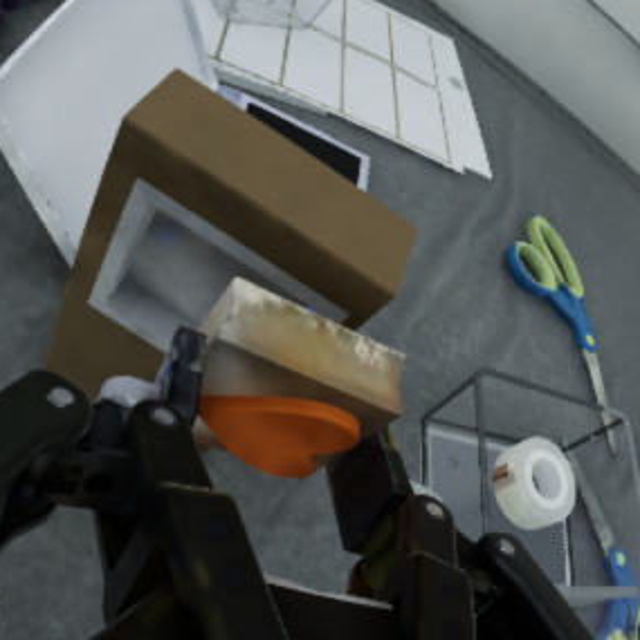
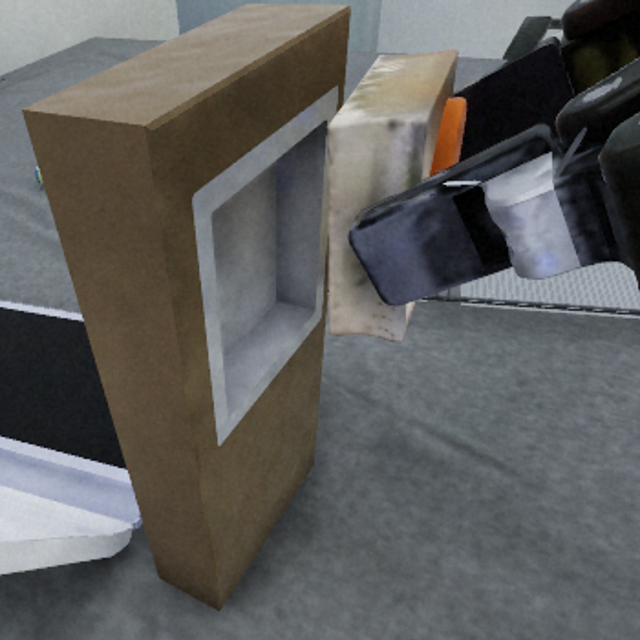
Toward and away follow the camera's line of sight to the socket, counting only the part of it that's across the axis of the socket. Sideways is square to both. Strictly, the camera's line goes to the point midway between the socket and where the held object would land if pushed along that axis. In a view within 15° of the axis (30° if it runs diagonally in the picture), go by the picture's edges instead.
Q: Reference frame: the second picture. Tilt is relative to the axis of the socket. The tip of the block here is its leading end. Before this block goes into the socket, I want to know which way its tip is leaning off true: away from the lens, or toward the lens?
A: Toward the lens
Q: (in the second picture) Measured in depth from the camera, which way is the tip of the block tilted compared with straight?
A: Toward the camera
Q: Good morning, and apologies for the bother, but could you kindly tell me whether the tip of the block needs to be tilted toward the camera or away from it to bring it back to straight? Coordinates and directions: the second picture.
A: Away
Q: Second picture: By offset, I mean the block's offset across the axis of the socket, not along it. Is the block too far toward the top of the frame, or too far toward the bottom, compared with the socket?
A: Too far toward the top
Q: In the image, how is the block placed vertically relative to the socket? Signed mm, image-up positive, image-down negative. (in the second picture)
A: +20.9 mm
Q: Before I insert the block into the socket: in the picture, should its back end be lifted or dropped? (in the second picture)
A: Dropped
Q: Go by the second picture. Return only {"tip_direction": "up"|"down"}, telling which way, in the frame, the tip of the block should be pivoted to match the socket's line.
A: {"tip_direction": "up"}
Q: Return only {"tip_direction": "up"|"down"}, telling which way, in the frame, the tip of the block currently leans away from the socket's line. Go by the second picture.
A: {"tip_direction": "down"}
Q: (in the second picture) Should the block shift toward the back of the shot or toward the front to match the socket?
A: Toward the front
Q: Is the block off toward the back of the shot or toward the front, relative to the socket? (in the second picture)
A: Toward the back
